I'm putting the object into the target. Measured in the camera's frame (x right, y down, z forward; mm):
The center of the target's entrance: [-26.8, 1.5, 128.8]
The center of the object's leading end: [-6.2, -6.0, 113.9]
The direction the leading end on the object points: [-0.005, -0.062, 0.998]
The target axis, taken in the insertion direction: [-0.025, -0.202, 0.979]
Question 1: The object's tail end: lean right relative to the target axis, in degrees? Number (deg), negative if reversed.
-1
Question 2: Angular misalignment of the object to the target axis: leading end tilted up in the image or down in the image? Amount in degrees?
8 deg down
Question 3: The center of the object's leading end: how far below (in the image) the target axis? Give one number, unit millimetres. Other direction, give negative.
-10.3
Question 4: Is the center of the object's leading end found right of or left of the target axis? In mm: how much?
20.3 mm right
